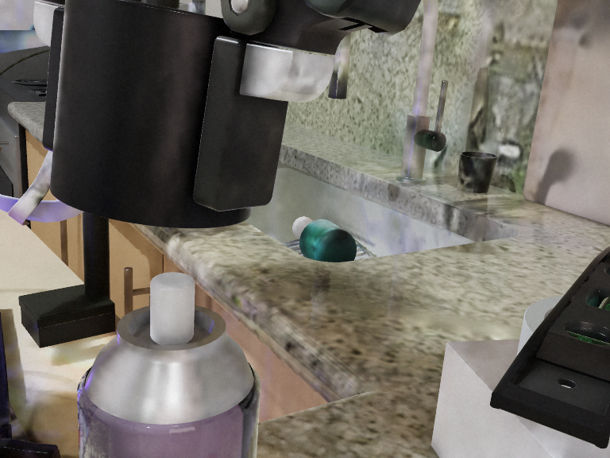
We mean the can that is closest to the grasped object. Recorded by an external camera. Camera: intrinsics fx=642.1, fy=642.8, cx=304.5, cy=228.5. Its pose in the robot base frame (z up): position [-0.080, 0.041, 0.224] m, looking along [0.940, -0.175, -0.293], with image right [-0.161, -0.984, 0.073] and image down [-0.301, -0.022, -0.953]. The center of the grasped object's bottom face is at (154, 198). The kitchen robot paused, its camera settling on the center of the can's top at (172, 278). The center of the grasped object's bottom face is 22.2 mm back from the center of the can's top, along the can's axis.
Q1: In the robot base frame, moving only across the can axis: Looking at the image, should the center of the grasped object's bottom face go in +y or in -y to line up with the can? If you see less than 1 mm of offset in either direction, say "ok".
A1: -y
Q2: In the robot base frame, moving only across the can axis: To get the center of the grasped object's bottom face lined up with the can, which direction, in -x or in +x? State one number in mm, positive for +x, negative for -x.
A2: -0.7
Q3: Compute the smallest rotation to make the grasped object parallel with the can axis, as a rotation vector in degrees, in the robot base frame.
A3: [-7, -1, 0]
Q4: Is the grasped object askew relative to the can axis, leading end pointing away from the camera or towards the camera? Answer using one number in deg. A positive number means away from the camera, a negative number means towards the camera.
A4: -1
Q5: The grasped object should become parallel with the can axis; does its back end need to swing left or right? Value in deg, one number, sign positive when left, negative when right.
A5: 7
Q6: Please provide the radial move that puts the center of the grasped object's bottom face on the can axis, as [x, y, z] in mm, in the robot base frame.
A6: [-0.7, -5.1, 0.0]
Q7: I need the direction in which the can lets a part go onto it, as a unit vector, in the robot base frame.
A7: [0.00, 0.00, -1.00]
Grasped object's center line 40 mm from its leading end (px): (174, 43)
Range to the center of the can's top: 18.0 cm
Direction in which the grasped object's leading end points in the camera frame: [-0.18, 0.95, 0.25]
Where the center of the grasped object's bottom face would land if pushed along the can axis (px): (154, 277)
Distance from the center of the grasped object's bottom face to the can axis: 5.1 mm
